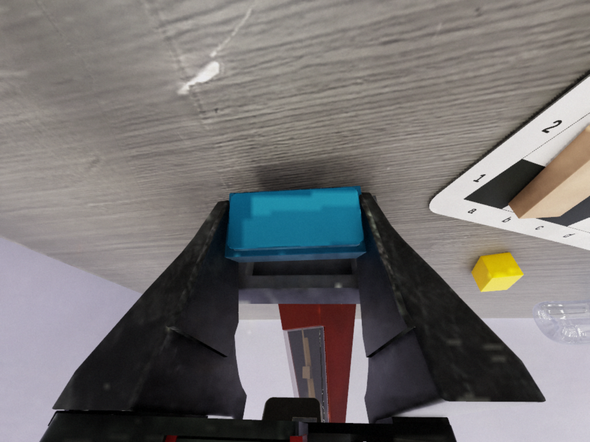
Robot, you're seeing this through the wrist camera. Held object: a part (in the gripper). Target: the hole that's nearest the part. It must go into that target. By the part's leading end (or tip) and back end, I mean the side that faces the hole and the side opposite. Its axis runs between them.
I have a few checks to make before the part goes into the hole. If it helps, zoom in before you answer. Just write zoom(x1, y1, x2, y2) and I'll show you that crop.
zoom(190, 120, 400, 330)
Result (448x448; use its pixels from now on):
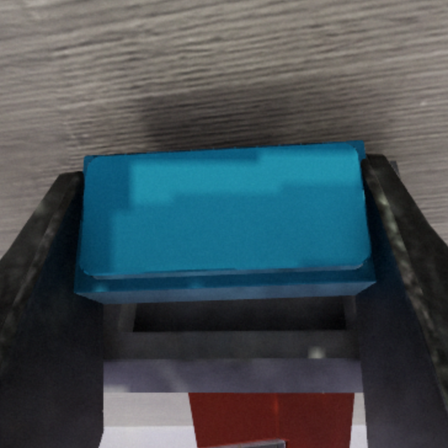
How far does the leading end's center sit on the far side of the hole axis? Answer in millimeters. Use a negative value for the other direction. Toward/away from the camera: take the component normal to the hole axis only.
-0.1
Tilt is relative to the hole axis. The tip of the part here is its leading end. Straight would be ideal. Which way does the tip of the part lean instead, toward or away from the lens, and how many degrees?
Away from the lens, 17.2°
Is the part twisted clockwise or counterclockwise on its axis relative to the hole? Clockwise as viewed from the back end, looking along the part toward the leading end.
Counterclockwise
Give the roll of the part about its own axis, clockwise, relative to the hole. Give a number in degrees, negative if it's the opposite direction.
-1.5
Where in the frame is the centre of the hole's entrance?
(234, 276)
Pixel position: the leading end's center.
(228, 237)
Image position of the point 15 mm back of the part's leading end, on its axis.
(224, 219)
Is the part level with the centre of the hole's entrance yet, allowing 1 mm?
No
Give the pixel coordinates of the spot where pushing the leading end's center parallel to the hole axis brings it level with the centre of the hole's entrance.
(234, 276)
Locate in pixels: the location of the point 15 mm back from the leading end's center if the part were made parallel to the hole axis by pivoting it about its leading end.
(223, 202)
